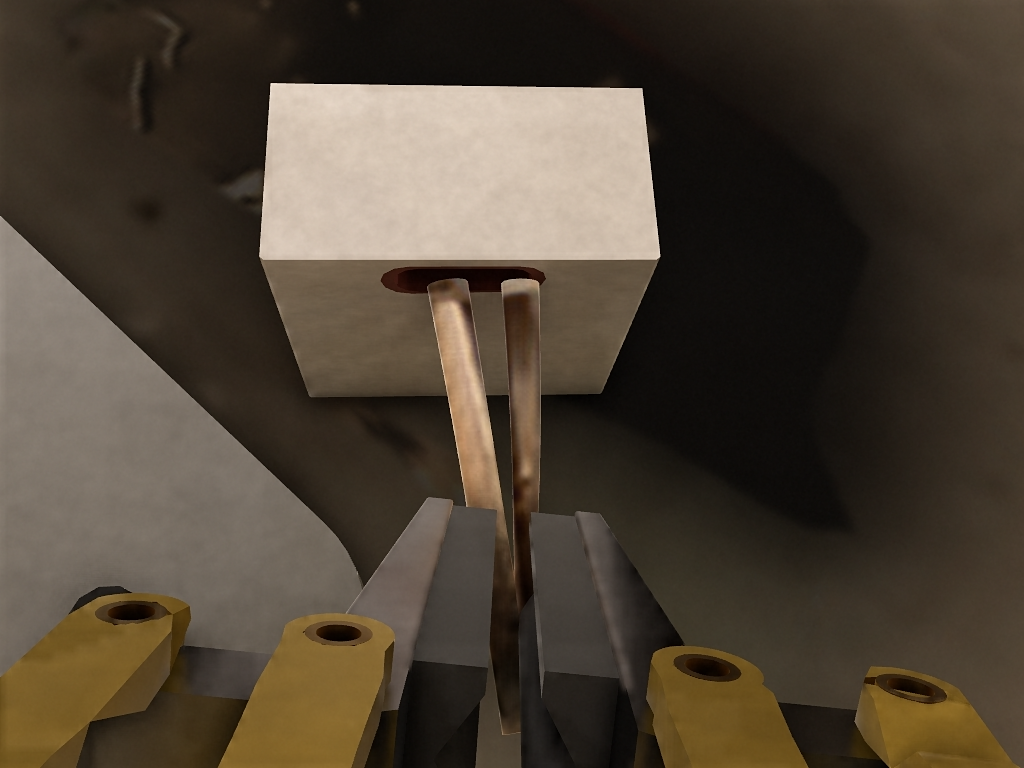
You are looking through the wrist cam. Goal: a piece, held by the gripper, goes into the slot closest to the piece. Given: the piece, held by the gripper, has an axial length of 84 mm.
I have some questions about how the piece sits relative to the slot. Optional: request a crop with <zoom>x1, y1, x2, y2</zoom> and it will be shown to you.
<zoom>150, 120, 710, 680</zoom>
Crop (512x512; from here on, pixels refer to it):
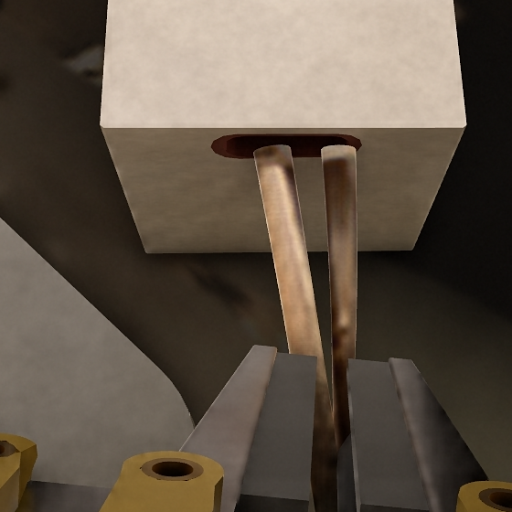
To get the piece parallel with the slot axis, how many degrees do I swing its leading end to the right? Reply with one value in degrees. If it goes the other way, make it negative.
4
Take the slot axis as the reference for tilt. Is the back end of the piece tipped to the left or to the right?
right
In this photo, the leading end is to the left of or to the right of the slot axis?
Right
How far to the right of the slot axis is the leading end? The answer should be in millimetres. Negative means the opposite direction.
3.8
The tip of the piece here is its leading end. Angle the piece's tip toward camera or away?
toward
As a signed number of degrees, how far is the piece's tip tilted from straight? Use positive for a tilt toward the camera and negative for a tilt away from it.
-2°
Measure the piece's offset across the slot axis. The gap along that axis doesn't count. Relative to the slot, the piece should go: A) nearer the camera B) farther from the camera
B
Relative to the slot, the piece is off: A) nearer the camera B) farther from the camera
A
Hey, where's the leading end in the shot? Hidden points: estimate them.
(304, 146)
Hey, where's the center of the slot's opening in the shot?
(286, 146)
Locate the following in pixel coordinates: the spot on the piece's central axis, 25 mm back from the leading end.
(315, 253)
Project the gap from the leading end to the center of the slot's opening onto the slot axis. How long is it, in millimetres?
1.6 mm
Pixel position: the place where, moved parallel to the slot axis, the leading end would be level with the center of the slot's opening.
(304, 140)
